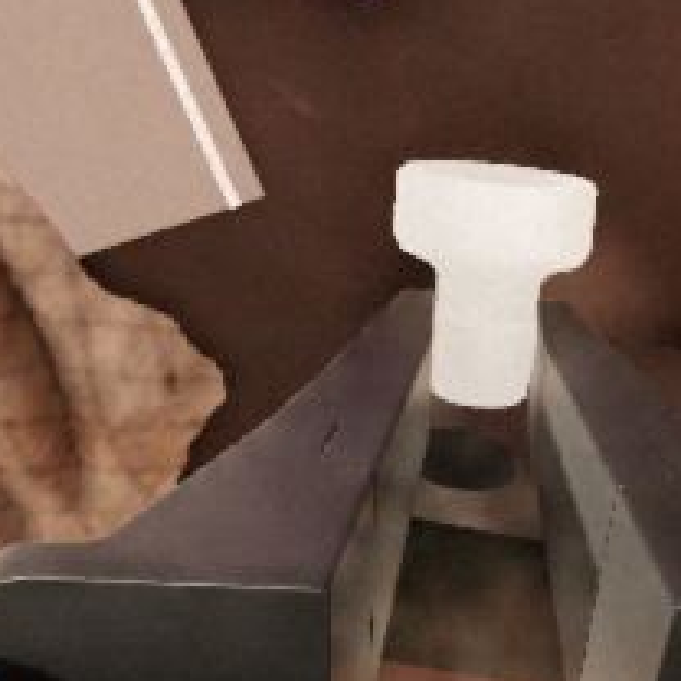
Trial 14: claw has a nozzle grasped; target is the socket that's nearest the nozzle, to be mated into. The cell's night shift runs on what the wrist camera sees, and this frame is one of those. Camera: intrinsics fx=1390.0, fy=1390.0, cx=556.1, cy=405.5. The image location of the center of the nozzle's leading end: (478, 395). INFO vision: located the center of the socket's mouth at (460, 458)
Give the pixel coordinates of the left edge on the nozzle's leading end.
(430, 390)

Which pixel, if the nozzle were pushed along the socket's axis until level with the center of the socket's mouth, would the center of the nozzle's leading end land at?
(466, 458)

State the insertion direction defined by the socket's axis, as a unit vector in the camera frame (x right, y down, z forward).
[-0.18, 0.88, 0.43]

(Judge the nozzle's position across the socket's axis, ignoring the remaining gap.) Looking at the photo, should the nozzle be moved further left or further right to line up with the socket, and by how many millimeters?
Further left, 1 mm

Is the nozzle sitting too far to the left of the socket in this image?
No

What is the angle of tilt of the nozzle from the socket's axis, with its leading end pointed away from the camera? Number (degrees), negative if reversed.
-10

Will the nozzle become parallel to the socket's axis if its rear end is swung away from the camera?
No

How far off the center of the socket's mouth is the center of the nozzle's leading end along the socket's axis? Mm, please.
9 mm

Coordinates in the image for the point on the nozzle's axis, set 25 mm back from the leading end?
(496, 201)

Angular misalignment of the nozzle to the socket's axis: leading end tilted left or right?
Right

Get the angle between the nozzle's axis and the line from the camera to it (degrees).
74°
